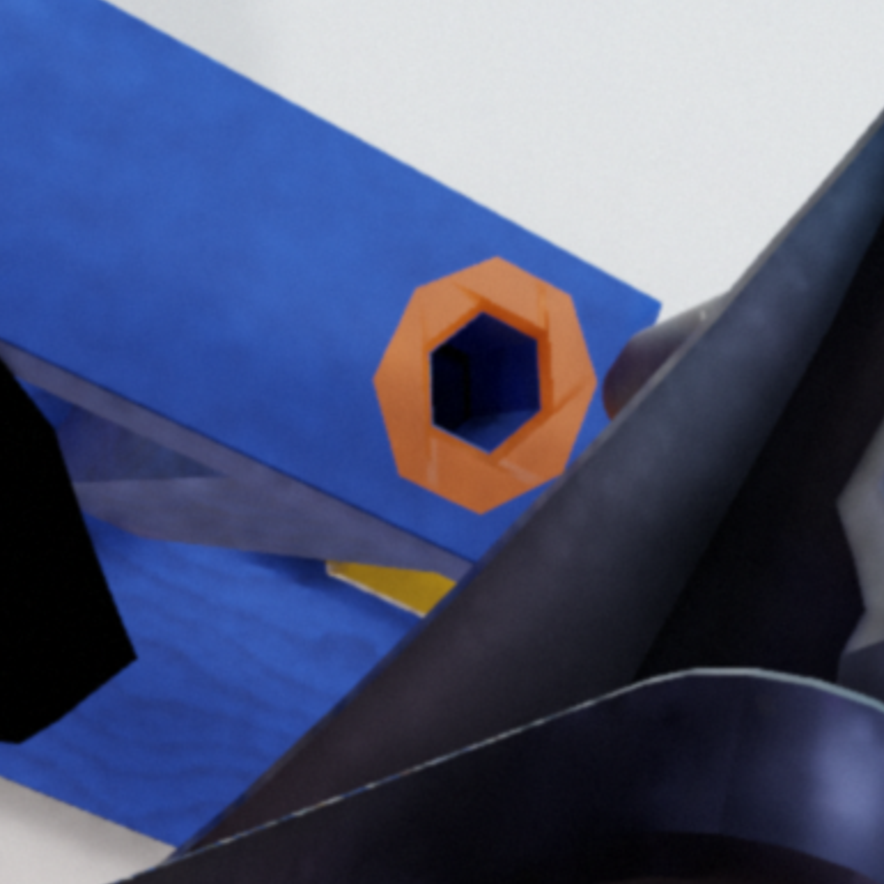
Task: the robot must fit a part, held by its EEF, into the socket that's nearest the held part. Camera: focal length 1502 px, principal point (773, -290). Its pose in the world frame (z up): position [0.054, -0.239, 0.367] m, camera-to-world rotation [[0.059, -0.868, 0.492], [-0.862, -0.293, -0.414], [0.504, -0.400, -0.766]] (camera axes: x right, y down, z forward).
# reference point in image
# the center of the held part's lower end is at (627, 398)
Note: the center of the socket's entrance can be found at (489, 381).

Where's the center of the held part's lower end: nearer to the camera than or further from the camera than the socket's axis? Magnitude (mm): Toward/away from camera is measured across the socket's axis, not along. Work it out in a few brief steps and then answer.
Leading end at (627, 398), socket at (489, 381)
Gap along the axis ≈ 13.9 mm
Pushed straight in, it lands at (569, 404)
Its miss has a component of 79.6 px further from the camera
Scale that way ≈ 9.28 px/mm
Offset = 79.6 / 9.28 = 8.6 mm
Answer: 8.6 mm further
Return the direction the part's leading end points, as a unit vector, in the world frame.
[-0.21, 0.19, -0.96]
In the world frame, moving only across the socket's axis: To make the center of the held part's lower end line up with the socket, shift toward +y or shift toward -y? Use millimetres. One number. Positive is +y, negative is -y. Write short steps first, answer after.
Move toward the bottom of the picture ≈ -3.2 mm, along [-0.98, -0.21, 0.00]
Move further from the camera ≈ -8.6 mm, along [0.21, -0.98, 0.00]
y: -3.2 × -0.21 + -8.6 × -0.98 = 9.1 mm
Answer: 9.1
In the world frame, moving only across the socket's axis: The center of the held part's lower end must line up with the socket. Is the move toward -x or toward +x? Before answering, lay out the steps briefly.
Move toward the bottom of the picture ≈ -3.2 mm, along [-0.98, -0.21, 0.00]
Move further from the camera ≈ -8.6 mm, along [0.21, -0.98, 0.00]
x: -3.2 × -0.98 + -8.6 × 0.21 = 1.3 mm
Answer: +x
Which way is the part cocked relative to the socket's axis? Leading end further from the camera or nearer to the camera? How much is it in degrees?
14° nearer
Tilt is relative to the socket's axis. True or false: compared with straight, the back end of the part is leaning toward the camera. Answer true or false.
false
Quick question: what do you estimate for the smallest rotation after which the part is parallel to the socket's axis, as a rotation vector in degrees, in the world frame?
[-11, -12, 0]
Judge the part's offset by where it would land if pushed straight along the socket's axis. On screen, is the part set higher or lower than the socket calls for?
lower
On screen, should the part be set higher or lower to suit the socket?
higher
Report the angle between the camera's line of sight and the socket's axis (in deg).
21
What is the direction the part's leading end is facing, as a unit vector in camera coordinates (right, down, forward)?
[-0.66, 0.51, 0.55]
